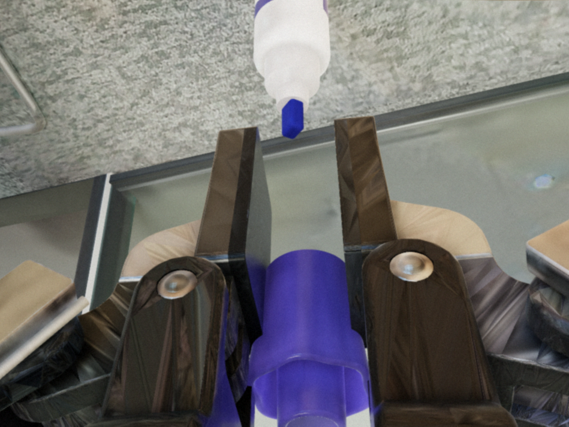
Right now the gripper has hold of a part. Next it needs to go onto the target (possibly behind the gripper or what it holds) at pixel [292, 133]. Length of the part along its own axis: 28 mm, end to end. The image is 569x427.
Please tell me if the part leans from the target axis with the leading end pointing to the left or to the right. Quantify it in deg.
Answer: 0 deg
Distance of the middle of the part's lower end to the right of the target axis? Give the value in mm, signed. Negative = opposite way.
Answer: 2.3
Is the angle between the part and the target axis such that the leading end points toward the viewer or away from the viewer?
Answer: Away
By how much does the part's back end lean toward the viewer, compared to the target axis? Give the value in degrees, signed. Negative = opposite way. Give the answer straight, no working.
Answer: 19
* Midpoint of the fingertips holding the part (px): (301, 166)
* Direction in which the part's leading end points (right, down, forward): [0.03, -0.65, 0.76]
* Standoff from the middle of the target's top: 32.4 mm
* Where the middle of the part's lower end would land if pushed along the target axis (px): (303, 133)
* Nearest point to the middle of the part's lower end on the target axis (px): (294, 279)
